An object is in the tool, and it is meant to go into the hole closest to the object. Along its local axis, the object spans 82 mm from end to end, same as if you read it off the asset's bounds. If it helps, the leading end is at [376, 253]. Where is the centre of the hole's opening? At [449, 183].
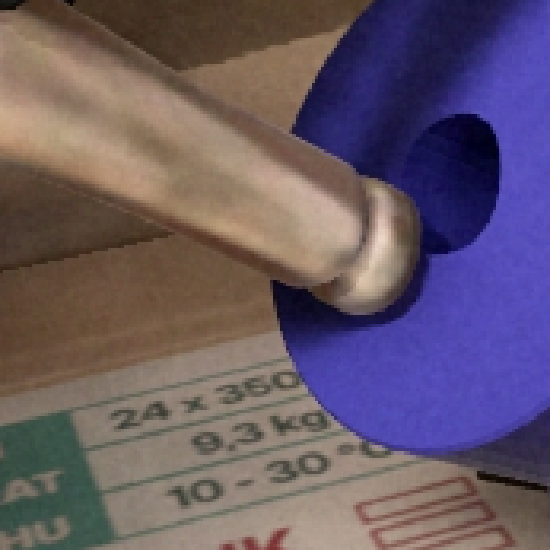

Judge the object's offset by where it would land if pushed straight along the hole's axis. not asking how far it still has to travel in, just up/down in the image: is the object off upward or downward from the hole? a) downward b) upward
a
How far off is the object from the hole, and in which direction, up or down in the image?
10 mm down
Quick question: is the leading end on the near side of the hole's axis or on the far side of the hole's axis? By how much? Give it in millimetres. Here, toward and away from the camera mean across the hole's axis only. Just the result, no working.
far side, 5 mm
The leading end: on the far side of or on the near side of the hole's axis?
far side
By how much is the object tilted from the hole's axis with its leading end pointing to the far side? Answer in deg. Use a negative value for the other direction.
1
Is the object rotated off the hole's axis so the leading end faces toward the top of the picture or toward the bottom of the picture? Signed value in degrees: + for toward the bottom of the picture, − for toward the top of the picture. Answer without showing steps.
6
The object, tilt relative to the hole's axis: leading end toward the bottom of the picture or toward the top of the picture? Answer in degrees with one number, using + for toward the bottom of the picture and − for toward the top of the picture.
6
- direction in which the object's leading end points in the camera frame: [0.65, 0.38, 0.66]
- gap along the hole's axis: 2 mm
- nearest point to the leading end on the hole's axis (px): [435, 178]
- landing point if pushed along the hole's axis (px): [390, 257]
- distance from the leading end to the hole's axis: 11 mm
